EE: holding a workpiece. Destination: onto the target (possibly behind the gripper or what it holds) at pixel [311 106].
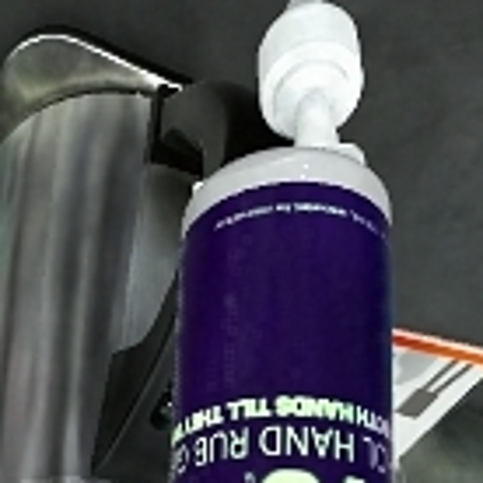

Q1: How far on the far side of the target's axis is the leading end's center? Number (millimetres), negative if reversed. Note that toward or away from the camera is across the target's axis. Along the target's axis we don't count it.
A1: -4
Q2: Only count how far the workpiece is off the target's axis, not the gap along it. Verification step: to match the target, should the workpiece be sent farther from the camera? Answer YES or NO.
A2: YES
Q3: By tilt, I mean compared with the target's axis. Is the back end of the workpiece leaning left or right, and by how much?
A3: Left, 4°
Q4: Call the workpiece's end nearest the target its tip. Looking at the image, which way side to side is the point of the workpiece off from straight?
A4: Right
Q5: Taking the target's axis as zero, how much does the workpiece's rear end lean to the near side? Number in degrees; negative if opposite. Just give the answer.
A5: -14
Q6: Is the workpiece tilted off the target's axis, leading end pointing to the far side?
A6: no
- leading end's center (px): (282, 211)
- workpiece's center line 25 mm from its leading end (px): (281, 305)
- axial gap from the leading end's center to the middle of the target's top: 44 mm
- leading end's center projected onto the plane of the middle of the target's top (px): (275, 100)
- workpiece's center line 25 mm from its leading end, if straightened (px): (287, 287)
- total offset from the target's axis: 10 mm
